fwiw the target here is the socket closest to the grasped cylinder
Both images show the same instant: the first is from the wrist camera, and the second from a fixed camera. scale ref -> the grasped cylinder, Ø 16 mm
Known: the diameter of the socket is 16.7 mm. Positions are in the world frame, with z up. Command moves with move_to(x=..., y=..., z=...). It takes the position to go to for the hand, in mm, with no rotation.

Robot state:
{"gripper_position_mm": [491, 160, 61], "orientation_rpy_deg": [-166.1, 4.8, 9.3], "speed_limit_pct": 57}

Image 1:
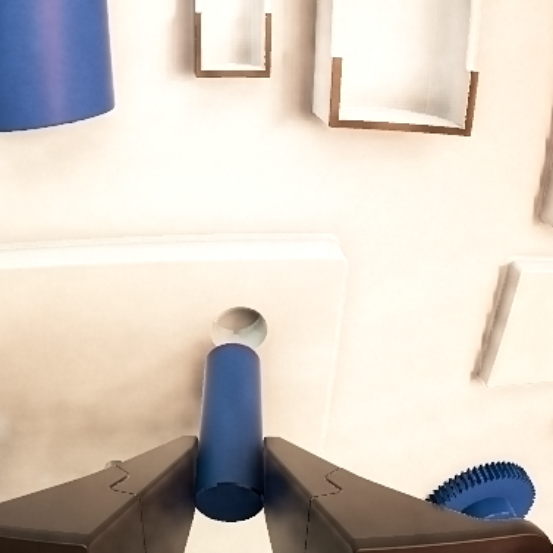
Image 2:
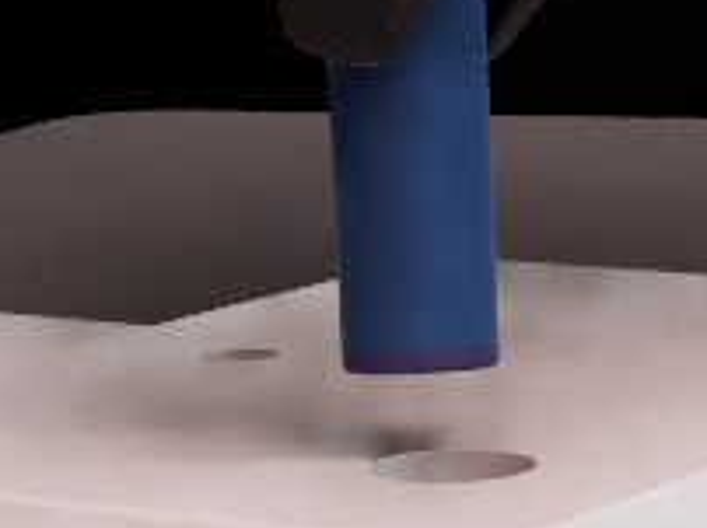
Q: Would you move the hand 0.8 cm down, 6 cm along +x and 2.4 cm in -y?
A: move_to(x=551, y=136, z=53)
